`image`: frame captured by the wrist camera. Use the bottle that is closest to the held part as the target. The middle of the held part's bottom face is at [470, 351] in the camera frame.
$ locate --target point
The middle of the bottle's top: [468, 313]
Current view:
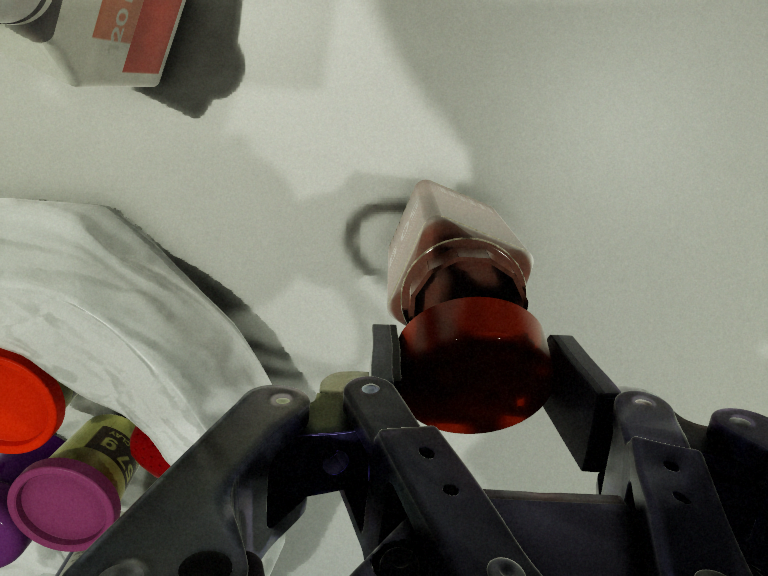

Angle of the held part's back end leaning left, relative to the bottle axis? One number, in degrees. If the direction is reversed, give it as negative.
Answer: +6
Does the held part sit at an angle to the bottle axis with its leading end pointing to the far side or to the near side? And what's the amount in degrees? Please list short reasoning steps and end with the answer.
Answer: If it were straight, the held part would be seen about 28° from end-on
It's seen about 48° from end-on
Its back end leans 48 - 28 = 20° to the far side, so its leading end points to the near side
=> 20° to the near side
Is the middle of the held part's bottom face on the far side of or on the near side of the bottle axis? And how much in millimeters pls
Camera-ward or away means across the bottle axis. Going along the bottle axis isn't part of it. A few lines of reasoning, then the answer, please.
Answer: Leading end at [470, 351], bottle at [468, 313]
Gap along the axis ≈ 15.2 mm
Pushed straight on, it lands at [463, 330]
Its miss has a component of 14.5 px to the far side
Scale that way ≈ 2.87 px/mm
Offset = 14.5 / 2.87 = 5.1 mm
=> 5.1 mm to the far side
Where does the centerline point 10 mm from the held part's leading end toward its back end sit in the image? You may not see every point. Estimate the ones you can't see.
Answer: [473, 377]
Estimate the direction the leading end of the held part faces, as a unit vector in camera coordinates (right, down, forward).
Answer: [0.01, -0.65, 0.76]
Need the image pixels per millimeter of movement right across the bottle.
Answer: 3.2
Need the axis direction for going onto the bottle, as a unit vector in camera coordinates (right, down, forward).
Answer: [0.01, -0.34, 0.94]
